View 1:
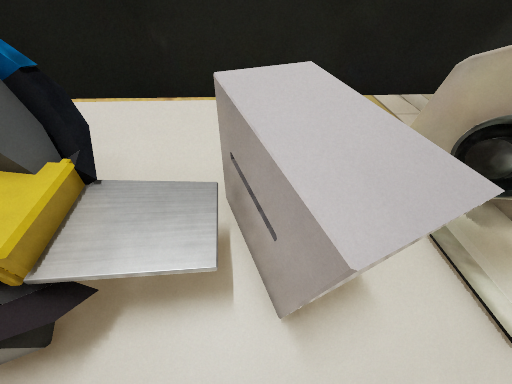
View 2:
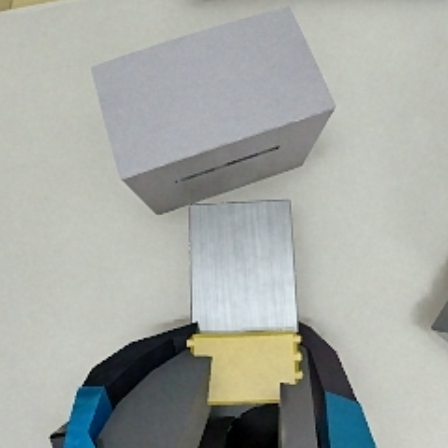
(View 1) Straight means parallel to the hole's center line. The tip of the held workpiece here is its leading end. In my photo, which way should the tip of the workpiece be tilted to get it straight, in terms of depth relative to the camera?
Away from the camera
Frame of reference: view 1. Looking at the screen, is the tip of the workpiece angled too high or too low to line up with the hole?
Too low
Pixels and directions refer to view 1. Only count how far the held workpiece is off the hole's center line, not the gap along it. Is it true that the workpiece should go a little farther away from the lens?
No
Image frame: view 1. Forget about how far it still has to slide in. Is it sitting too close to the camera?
No
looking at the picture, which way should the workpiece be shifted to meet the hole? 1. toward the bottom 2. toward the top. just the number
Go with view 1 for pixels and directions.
2
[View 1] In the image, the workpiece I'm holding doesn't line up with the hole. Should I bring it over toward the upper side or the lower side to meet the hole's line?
upper
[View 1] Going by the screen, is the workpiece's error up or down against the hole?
The error is down on the screen.
